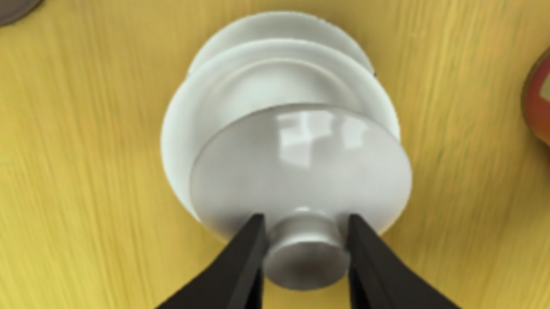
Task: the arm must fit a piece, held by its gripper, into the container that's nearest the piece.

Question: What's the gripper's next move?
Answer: Swing the piece's rear end 12 deg toward the camera, pivoting on its leading end. Move the piece 6.3 mm left and 5.8 mm toward the camera. Then slide it straight in.
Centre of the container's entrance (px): (282, 157)
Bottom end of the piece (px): (301, 192)
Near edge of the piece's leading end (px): (299, 100)
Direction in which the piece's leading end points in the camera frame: [-0.06, -0.59, 0.80]
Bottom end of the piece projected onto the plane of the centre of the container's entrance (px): (299, 169)
